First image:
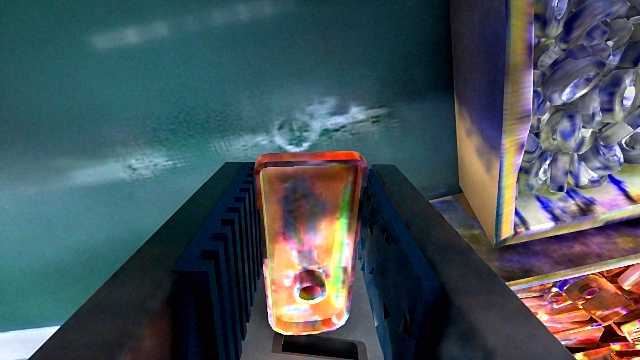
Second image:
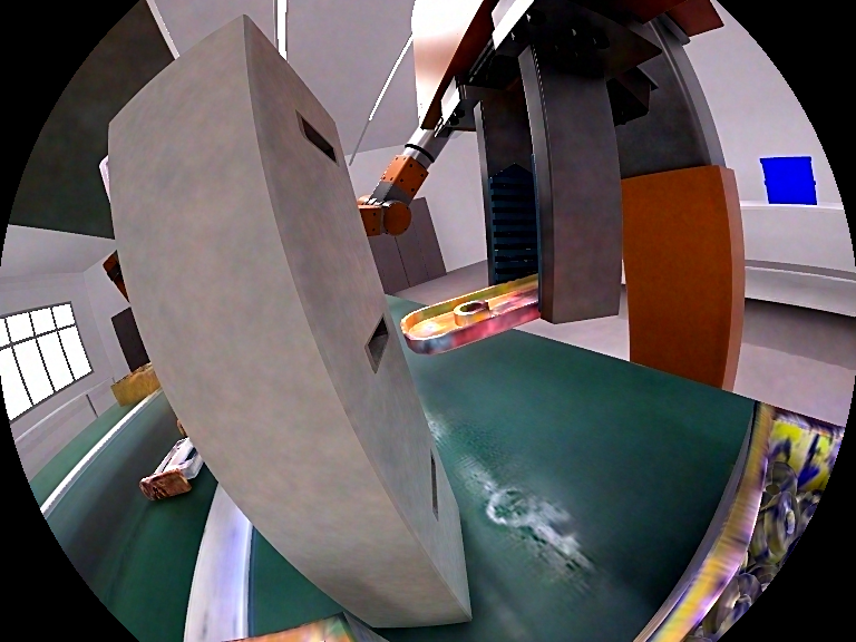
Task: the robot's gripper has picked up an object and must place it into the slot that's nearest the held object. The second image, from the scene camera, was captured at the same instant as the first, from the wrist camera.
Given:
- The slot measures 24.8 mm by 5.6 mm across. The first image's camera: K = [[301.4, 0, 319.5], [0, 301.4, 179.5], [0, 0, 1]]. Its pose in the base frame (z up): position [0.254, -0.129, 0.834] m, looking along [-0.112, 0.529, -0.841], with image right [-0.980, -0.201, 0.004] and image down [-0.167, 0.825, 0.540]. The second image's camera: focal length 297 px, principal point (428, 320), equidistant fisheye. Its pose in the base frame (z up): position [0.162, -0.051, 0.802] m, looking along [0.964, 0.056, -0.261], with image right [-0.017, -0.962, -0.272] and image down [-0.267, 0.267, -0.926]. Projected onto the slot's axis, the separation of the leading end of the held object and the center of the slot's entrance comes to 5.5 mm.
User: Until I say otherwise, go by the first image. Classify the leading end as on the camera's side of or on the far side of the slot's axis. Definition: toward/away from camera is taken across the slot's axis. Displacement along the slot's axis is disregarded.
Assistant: far side
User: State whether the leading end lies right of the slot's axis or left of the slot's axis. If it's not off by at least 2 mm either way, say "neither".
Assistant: left
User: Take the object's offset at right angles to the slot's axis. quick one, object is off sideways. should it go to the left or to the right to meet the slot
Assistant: to the right
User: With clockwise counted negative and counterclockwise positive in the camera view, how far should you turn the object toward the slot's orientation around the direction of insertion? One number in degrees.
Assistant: -6°
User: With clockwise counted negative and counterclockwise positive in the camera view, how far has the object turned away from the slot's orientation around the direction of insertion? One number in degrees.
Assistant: +6°
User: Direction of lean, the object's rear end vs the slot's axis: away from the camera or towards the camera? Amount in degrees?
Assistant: towards, 3°
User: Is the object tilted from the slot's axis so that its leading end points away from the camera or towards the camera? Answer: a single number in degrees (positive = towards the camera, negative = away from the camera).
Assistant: -3
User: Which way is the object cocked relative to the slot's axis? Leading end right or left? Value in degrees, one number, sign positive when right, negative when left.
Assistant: 9
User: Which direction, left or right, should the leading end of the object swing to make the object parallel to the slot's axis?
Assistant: left
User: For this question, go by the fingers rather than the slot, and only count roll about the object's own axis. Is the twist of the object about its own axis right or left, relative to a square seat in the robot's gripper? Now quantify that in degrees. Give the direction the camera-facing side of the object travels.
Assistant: right, 5°
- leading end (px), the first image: (308, 326)
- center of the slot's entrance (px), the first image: (320, 346)
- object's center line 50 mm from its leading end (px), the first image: (310, 200)
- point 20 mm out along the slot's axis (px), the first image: (334, 309)
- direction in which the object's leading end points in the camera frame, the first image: [-0.03, 0.84, 0.54]
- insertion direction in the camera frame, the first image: [-0.20, 0.82, 0.53]
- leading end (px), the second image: (404, 337)
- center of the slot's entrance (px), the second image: (379, 338)
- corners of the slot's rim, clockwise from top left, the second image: (382, 316), (388, 334), (376, 368), (367, 345)
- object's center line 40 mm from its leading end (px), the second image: (532, 294)
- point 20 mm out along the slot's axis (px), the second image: (455, 317)
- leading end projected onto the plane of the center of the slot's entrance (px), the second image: (385, 342)
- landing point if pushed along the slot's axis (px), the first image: (305, 336)
